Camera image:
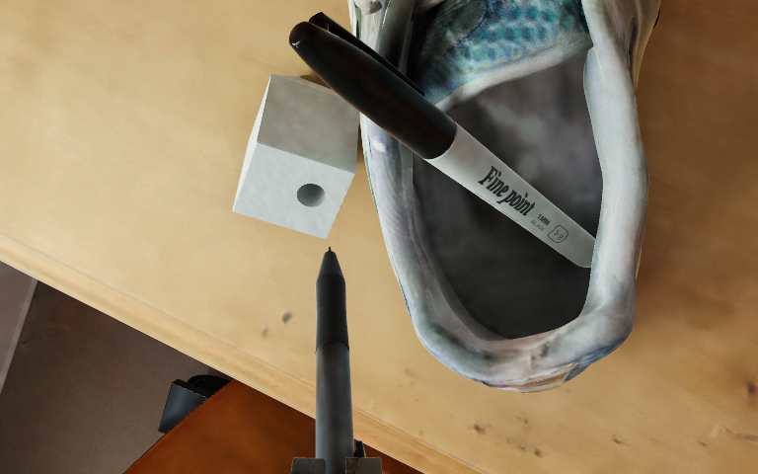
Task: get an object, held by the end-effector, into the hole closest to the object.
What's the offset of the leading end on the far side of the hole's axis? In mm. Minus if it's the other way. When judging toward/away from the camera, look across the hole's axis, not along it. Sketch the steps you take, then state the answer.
Leading end at (329, 247), hole at (311, 195)
Gap along the axis ≈ 12.5 mm
Pushed straight in, it lands at (331, 222)
Its miss has a component of 24.7 px further from the camera
Scale that way ≈ 2.5 px/mm
Offset = 24.7 / 2.5 = 9.9 mm
Final answer: 9.9
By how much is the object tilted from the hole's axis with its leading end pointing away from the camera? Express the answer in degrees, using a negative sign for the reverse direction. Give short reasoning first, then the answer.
Leading end at (329, 247)
50 mm back along its center line: (335, 351)
If it were straight, that would be at (319, 366)
The difference has a component of 14.4 px nearer to the camera
At about 2.6 px/mm, that's 14.4 / 2.6 = 5.5 mm
Its tail end leans asin(5.5 / 50) = 6° that way, so its leading end points further from the camera
Final answer: 6
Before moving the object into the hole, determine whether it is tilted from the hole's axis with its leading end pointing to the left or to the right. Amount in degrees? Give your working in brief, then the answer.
Leading end at (329, 247)
50 mm back along its center line: (335, 351)
If it were straight, that would be at (319, 366)
The difference has a component of 14.1 px to the right
At about 3.77 px/mm, that's 14.1 / 3.77 = 3.7 mm
Its tail end leans asin(3.7 / 50) = 4° that way, so its leading end points to the left
Final answer: Left, 4°
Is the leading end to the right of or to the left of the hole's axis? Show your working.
Leading end at (329, 247), hole at (311, 195)
Gap along the axis ≈ 12.5 mm
Pushed straight in, it lands at (331, 222)
Its miss has a component of 23.1 px to the right
Scale that way ≈ 3.13 px/mm
Offset = 23.1 / 3.13 = 7.4 mm
Final answer: Right
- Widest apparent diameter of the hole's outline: 29 px
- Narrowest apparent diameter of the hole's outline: 23 px
